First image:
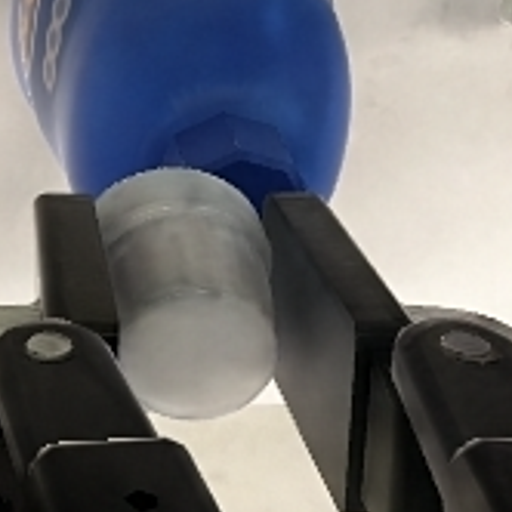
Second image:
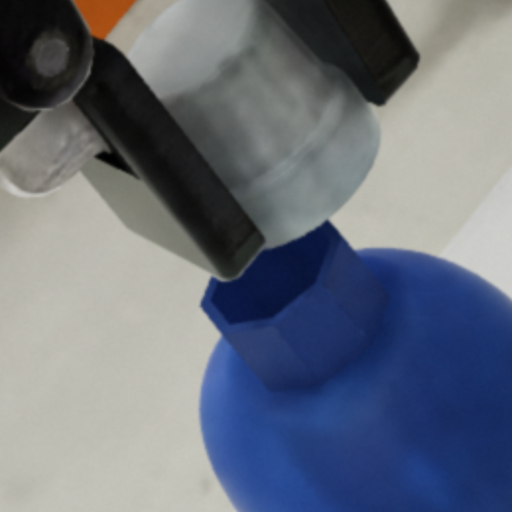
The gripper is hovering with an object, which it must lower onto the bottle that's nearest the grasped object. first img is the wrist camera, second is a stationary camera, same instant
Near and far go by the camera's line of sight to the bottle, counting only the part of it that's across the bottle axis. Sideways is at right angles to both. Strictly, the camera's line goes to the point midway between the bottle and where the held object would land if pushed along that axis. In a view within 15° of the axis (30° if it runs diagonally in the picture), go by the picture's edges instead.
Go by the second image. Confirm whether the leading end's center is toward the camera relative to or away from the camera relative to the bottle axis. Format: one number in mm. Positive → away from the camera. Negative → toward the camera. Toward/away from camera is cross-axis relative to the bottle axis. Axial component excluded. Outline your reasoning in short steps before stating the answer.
The second image: leading end at x=293, y=175, bottle at x=270, y=270
The first image: leading end at x=168, y=248, bottle at x=241, y=214
Let g be the gap along the axis, d the offset away from the second image's camera, and s the offset to the right in the second image
s ≈ 9.1 mm
In the second image it looks 7.1 mm out along the axis: 0.82 g + 0.57 d - 0.01 s = 7.1
In the first image it looks -10.3 mm across the axis (right is positive): -0.65 d - 0.76 s = -10.3
Solving: g = 5.2 mm, d = 5.2 mm
Answer: 5.2
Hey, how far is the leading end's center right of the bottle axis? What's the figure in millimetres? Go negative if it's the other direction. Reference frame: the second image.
9.1
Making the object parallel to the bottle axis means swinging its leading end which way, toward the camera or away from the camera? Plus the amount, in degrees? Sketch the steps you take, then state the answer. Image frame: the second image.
If it were straight, the object would be seen about 56° from end-on
It's seen about 56° from end-on
Its back end leans 56 - 56 = 0°
Answer: 0°
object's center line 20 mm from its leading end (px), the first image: x=193, y=340
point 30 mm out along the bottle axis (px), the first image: x=294, y=349
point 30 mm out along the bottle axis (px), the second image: x=134, y=101
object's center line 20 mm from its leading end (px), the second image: x=204, y=61
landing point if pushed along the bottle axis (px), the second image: x=314, y=202
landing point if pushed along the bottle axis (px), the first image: x=162, y=229
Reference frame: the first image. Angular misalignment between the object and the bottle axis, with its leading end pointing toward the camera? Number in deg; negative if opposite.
0
